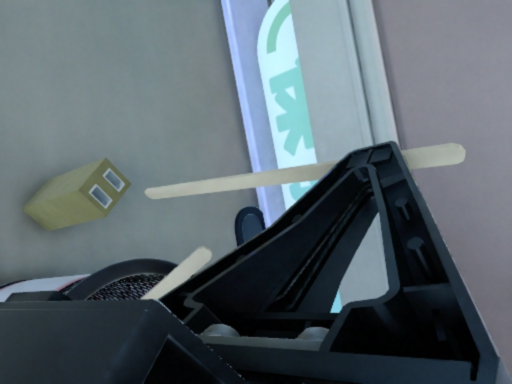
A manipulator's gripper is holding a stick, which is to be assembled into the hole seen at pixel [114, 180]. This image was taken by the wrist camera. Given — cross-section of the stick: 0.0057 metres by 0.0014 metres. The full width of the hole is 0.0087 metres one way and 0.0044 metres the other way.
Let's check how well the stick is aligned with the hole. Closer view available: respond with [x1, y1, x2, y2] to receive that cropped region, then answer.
[80, 140, 190, 250]
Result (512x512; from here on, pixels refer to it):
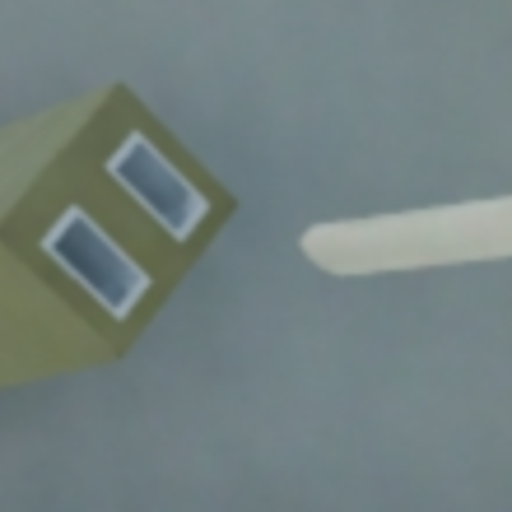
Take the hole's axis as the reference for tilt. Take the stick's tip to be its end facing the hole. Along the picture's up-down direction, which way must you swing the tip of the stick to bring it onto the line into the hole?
Downward
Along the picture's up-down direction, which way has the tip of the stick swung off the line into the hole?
Upward
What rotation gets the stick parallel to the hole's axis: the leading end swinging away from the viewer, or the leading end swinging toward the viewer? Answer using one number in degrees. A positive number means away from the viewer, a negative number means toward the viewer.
-6
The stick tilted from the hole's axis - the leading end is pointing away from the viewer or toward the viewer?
away
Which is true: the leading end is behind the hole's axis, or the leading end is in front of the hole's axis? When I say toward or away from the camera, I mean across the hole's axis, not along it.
behind
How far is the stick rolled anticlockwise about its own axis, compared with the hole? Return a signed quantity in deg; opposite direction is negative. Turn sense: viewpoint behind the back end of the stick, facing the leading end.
0
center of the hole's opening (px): [158, 186]
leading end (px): [313, 253]
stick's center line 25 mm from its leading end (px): [462, 233]
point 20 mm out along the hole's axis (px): [280, 146]
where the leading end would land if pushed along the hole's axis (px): [261, 266]
